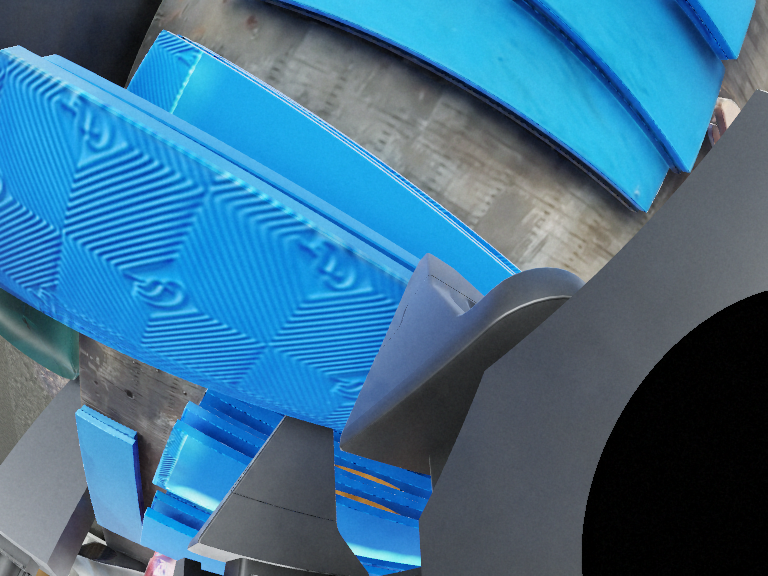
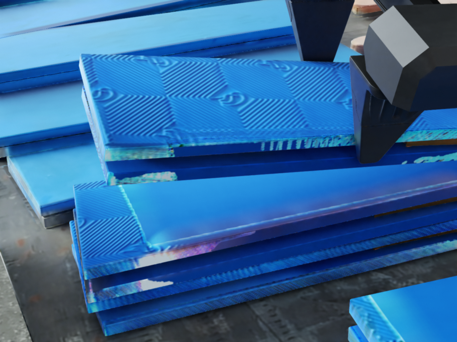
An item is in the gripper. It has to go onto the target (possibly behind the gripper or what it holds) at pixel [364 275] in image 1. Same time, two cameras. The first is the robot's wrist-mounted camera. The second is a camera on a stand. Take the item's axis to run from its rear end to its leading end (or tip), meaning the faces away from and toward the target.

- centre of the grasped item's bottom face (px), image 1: (378, 339)
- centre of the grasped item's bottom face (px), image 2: (352, 134)
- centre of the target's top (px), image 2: (326, 182)
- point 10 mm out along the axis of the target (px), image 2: (326, 167)
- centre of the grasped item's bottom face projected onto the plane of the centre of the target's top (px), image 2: (349, 184)
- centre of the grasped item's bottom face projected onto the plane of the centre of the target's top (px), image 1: (377, 300)
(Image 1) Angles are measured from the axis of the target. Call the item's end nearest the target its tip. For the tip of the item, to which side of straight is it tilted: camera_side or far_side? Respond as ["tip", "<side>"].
["tip", "camera_side"]
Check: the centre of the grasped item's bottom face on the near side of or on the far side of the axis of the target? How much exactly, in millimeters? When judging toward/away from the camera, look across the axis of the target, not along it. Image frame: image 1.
12 mm to the far side
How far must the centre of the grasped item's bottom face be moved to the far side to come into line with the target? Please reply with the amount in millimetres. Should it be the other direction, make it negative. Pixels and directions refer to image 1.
-12
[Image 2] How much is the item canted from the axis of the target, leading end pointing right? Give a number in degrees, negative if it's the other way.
-13
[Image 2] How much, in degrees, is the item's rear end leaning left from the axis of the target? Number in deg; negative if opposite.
-13
